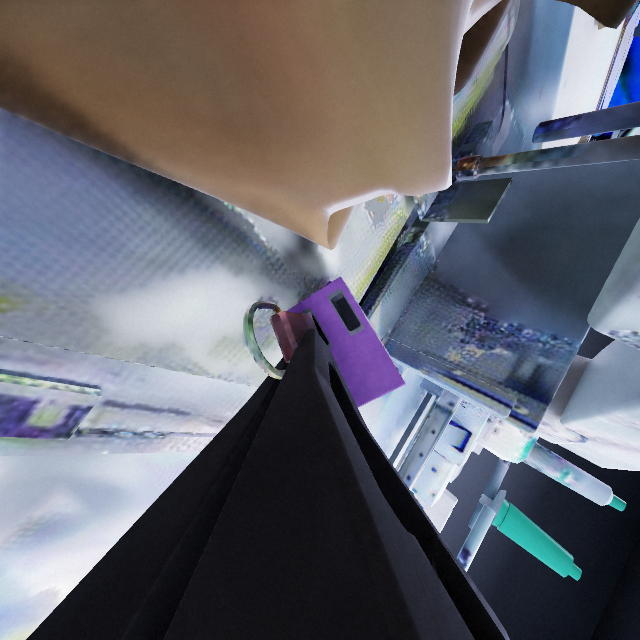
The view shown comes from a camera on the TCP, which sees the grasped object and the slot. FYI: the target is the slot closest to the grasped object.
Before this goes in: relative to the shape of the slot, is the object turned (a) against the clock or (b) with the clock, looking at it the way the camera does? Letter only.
b
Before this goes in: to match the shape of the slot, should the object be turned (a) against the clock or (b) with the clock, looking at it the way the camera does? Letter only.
a
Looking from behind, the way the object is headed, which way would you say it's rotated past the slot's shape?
Clockwise.
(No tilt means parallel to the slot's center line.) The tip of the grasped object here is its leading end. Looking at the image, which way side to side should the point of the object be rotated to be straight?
Left
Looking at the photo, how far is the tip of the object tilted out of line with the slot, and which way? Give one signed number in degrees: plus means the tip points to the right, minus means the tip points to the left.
3.8°
